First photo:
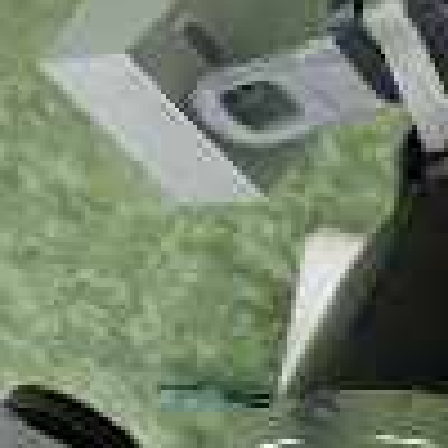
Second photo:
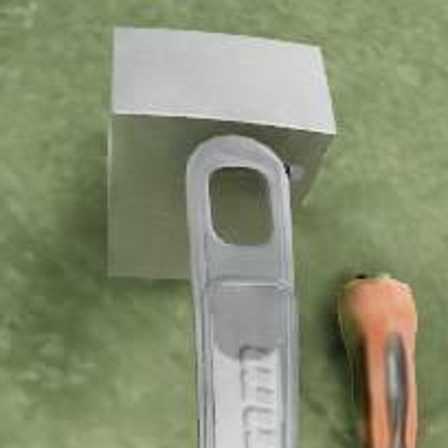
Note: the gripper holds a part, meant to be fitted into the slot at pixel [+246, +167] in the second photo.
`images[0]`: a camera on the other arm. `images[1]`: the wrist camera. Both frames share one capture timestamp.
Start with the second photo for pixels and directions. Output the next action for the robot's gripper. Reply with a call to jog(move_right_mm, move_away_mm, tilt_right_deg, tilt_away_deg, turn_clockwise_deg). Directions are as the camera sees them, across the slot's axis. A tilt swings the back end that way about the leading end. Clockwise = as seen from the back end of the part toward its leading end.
jog(2.6, 17.6, 1, -11, 0)
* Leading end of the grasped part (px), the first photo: (207, 118)
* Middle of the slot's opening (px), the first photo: (218, 60)
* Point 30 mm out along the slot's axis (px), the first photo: (293, 52)
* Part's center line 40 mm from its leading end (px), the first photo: (322, 85)
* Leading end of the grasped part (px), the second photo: (233, 138)
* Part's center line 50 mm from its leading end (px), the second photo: (243, 325)
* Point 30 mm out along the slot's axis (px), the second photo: (253, 256)
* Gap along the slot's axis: 5 mm
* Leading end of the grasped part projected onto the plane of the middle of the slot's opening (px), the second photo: (232, 125)
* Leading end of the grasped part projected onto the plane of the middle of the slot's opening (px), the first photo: (196, 119)
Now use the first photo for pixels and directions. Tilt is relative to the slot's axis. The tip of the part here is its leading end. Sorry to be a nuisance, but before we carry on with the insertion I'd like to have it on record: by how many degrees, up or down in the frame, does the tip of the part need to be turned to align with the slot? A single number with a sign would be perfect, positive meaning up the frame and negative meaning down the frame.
+8°
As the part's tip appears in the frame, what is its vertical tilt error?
Tip tilted down
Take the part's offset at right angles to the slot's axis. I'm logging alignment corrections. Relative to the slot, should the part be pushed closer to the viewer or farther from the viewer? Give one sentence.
It should be pushed farther from the viewer.
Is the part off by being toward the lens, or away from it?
Toward the lens, 9 mm.
